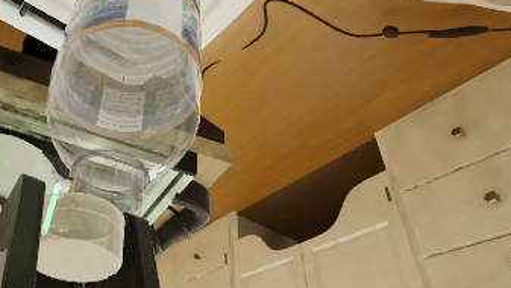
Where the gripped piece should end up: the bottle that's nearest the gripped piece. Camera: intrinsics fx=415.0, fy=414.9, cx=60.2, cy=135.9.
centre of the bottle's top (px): [105, 203]
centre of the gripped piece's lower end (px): [76, 219]
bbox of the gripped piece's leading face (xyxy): [29, 191, 124, 242]
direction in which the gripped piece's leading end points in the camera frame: [0.12, -0.74, 0.66]
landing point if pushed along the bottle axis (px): [86, 171]
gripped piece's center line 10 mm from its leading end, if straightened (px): [69, 251]
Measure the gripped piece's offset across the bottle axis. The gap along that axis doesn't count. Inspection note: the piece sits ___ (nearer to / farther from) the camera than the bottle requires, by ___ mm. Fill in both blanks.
Nearer to, 16.2 mm
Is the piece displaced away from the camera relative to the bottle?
No
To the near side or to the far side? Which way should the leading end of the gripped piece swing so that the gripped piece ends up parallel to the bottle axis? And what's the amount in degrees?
1.2° to the near side
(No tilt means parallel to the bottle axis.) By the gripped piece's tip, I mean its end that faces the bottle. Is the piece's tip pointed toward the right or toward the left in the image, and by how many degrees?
Toward the left, 5.1°
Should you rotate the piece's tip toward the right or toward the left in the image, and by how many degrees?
Toward the right, 5.1°
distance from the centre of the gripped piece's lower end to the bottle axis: 18.1 mm
